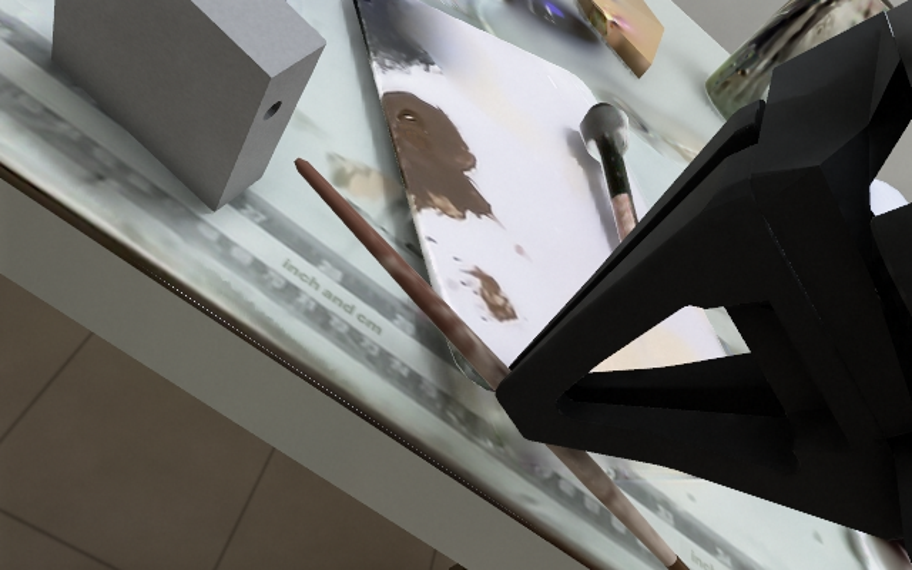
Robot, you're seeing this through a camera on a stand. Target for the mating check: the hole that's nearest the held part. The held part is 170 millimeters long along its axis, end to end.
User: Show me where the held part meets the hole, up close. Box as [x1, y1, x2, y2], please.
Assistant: [180, 20, 410, 250]
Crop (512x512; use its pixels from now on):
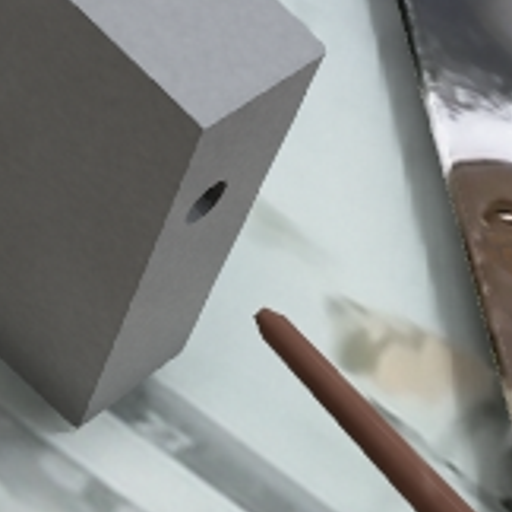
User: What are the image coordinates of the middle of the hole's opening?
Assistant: [206, 202]
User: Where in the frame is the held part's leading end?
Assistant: [259, 311]
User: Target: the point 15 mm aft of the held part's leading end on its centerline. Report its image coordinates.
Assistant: [364, 424]
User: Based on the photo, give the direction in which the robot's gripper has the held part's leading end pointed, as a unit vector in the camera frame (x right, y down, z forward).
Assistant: [-0.67, -0.73, -0.12]
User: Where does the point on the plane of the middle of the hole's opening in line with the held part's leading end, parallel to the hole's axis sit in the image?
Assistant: [169, 225]
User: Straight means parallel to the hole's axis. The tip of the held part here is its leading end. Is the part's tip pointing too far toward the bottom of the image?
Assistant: No
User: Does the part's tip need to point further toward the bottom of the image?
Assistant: Yes
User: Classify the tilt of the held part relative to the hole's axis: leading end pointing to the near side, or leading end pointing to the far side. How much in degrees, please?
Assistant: 4 degrees to the near side
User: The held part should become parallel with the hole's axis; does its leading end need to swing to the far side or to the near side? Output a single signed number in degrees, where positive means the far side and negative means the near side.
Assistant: +4
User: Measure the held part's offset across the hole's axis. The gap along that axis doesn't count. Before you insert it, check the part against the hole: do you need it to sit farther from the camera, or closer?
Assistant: Farther
